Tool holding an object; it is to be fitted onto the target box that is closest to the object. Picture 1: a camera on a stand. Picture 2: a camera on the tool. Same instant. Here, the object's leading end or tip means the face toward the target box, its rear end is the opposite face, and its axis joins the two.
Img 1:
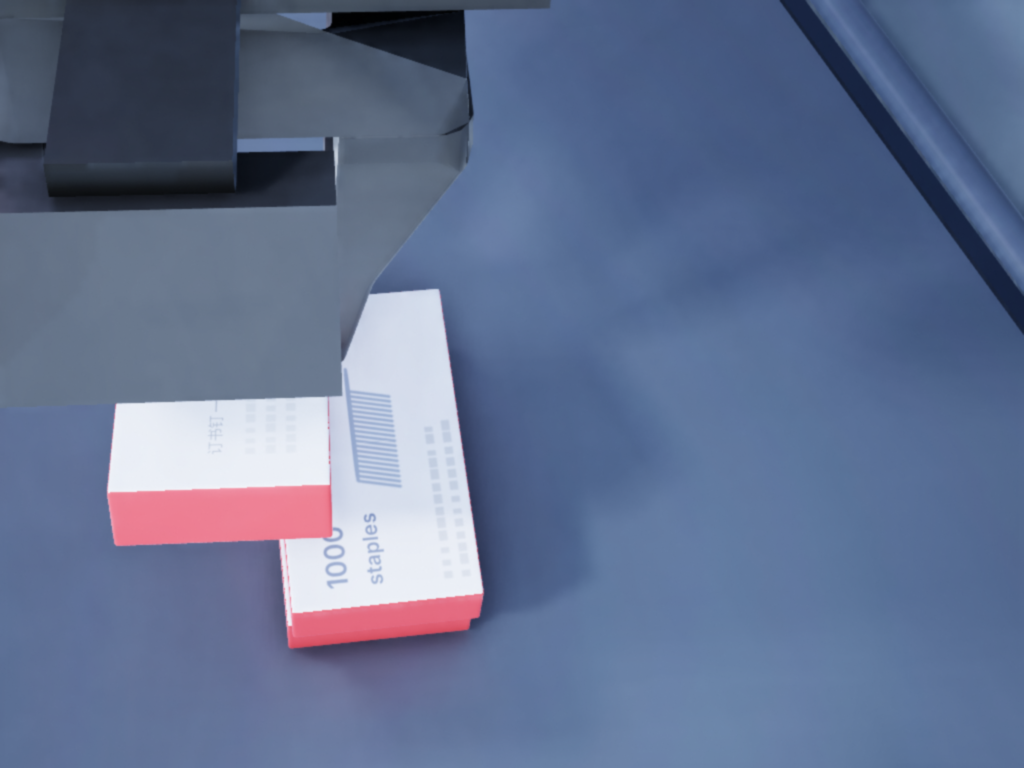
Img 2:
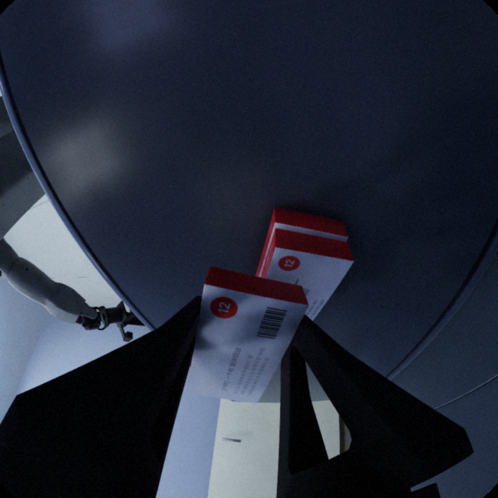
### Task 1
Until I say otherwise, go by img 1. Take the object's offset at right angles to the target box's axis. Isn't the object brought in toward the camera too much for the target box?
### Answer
Yes
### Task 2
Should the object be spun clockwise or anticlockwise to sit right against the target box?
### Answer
anticlockwise
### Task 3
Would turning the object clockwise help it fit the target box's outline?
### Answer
No.
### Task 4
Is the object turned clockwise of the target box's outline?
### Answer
Yes.
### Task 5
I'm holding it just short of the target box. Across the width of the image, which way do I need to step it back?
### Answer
To the right.
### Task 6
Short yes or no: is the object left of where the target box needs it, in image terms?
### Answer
Yes
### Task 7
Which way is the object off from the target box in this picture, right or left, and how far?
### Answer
Left, 25.9 mm
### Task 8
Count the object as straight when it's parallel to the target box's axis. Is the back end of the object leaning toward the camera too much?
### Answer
No
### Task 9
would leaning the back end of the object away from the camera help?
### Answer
no
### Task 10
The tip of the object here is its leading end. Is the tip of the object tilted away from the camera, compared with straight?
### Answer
No
